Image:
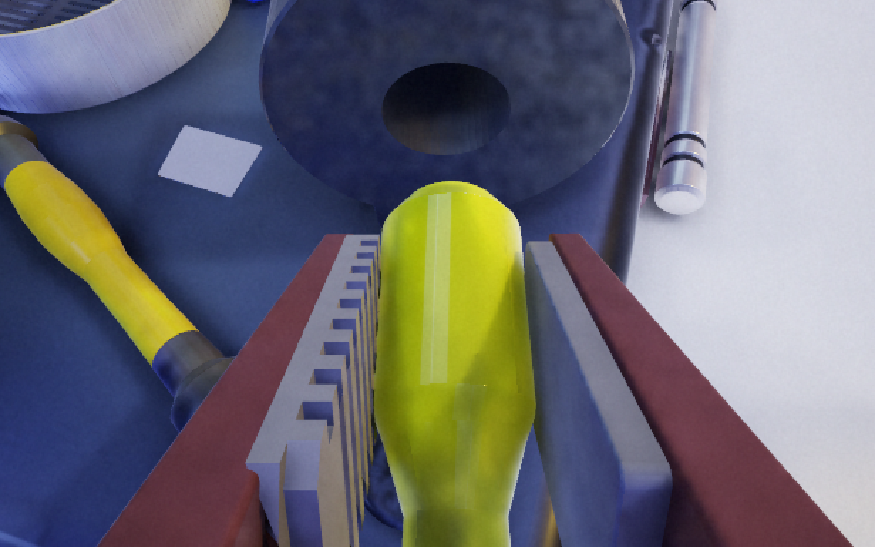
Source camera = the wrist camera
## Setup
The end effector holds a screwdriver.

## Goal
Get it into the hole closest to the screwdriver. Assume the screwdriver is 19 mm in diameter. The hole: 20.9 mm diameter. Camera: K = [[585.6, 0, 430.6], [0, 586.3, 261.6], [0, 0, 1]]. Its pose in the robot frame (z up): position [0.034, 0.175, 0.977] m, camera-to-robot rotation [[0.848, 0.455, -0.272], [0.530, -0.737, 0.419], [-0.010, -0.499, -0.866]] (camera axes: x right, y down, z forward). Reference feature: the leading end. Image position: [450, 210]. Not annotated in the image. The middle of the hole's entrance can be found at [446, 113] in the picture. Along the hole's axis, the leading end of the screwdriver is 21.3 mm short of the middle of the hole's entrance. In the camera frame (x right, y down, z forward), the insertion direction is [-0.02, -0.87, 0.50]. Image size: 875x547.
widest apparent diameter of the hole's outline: 129 px
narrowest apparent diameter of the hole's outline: 92 px
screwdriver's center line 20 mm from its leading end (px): [453, 340]
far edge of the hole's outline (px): [447, 155]
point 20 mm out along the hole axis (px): [450, 214]
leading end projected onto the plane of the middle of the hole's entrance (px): [445, 100]
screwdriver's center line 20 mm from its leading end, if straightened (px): [455, 343]

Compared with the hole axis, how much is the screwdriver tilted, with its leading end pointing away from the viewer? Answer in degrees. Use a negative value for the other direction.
3

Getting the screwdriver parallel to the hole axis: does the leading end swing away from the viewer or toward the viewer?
toward

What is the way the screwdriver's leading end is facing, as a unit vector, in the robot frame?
[-0.53, 0.85, -0.05]

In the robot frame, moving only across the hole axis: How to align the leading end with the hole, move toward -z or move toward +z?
-z

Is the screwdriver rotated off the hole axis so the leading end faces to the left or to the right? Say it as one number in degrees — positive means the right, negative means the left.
1

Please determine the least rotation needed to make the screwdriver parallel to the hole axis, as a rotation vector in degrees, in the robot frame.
[2, 1, 1]

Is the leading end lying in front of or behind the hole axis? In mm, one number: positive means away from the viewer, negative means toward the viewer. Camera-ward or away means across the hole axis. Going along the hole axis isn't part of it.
-2.8

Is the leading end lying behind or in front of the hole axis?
in front

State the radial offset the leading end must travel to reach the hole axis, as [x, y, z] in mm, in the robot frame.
[0.1, 0.1, -2.8]
